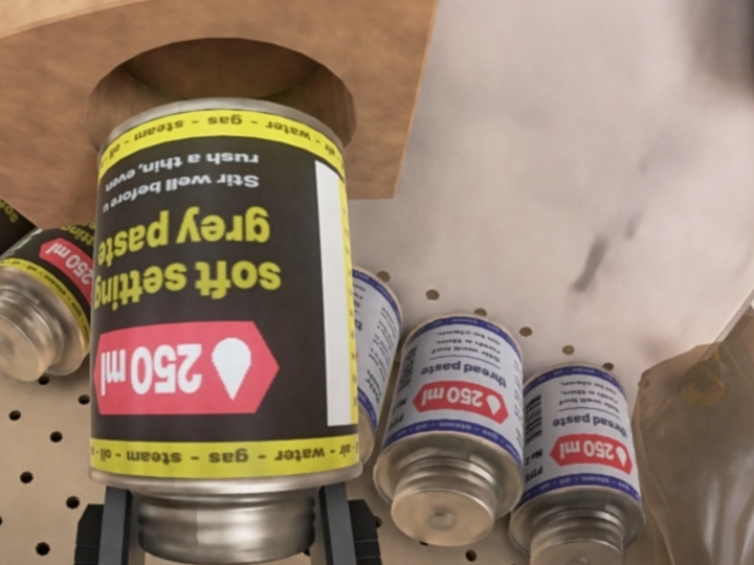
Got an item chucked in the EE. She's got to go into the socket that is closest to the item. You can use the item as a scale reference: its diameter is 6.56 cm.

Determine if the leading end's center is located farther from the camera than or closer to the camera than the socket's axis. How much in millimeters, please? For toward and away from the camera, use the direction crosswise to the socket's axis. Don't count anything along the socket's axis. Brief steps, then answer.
Leading end at (221, 165), socket at (220, 130)
Gap along the axis ≈ 5.4 mm
Pushed straight in, it lands at (221, 148)
Its miss has a component of 18.2 px farther from the camera
Scale that way ≈ 2.02 px/mm
Offset = 18.2 / 2.02 = 9.0 mm
Final answer: 9.0 mm farther
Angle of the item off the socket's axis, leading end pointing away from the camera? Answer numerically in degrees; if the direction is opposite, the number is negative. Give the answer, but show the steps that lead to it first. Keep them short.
Leading end at (221, 165)
50 mm back along its center line: (223, 351)
If it were straight, that would be at (222, 349)
The difference has a component of 2.2 px farther from the camera
At about 0.75 px/mm, that's 2.2 / 0.75 = 2.9 mm
Its tail end leans asin(2.9 / 50) = 3° that way, so its leading end points closer to the camera
Final answer: -3
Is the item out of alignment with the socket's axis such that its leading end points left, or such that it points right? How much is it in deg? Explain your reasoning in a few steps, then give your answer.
Leading end at (221, 165)
50 mm back along its center line: (223, 351)
If it were straight, that would be at (222, 349)
The difference has a component of 0.3 px right
At about 4.14 px/mm, that's 0.3 / 4.14 = 0.1 mm
Its tail end leans asin(0.1 / 50) = 0° that way
Final answer: 0°
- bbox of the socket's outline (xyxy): [83, 37, 356, 191]
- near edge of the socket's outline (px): (220, 37)
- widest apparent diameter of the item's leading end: 247 px
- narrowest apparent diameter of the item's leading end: 113 px
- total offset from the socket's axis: 9.0 mm
